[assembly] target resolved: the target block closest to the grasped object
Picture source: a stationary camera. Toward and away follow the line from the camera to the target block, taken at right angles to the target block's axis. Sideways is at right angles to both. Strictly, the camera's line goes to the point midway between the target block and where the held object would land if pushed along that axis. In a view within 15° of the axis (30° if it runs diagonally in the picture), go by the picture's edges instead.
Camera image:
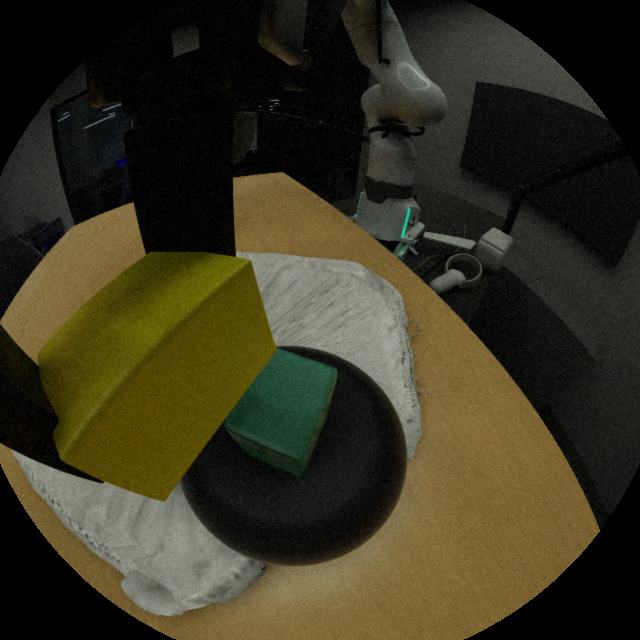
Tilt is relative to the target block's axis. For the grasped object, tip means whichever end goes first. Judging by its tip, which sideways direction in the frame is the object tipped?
Right
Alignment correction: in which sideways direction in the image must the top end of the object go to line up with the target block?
Right
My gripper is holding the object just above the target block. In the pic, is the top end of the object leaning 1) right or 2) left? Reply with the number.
2
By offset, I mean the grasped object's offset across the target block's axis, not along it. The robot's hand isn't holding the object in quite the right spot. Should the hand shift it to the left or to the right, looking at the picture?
It should shift it to the right.
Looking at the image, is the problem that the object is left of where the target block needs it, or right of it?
It's left of it.
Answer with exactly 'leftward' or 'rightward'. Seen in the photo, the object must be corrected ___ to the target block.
rightward
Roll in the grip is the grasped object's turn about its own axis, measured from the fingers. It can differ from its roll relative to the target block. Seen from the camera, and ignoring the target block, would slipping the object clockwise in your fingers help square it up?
No
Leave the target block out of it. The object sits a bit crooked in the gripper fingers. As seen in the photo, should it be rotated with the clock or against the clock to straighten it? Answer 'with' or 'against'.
against
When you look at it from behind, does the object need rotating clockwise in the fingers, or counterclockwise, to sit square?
counterclockwise
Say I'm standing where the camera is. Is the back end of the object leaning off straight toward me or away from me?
Away
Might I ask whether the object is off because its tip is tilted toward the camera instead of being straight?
Yes
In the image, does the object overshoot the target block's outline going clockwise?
Yes.
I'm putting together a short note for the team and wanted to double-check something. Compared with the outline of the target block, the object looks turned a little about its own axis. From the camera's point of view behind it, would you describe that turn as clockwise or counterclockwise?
Clockwise
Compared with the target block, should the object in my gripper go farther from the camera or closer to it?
It should go farther from the camera.
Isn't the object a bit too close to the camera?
Yes
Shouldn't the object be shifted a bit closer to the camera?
No
